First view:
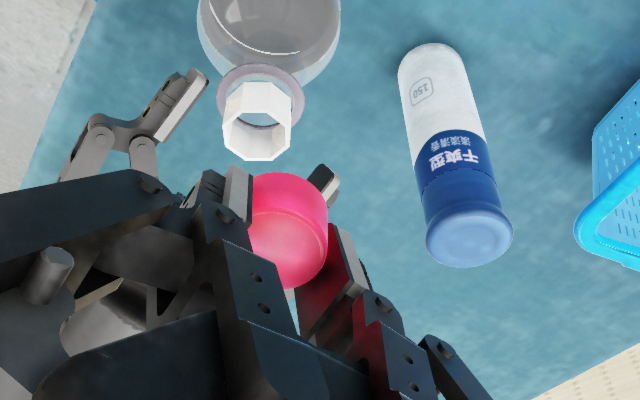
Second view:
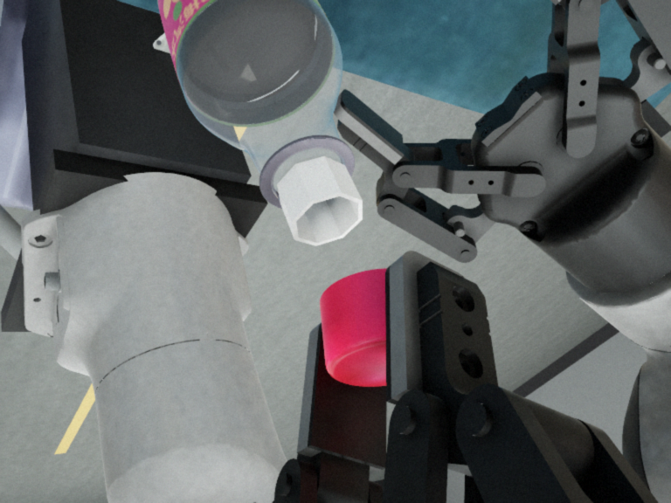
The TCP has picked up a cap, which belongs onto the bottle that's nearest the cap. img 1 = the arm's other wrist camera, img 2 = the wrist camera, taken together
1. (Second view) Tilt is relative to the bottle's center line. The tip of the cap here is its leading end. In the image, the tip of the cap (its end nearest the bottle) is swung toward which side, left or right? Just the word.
right

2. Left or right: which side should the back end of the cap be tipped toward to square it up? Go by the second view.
Right

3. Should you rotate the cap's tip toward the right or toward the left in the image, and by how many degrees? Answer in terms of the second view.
Toward the left, 14°

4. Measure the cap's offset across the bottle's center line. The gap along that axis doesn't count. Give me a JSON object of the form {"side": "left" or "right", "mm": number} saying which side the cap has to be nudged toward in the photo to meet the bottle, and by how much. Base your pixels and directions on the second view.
{"side": "left", "mm": 3.4}

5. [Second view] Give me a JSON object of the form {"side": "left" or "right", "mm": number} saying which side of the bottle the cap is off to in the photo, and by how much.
{"side": "right", "mm": 3.4}

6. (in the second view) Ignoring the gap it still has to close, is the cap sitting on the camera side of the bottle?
Yes

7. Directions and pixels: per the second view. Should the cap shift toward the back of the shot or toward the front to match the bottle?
Toward the back
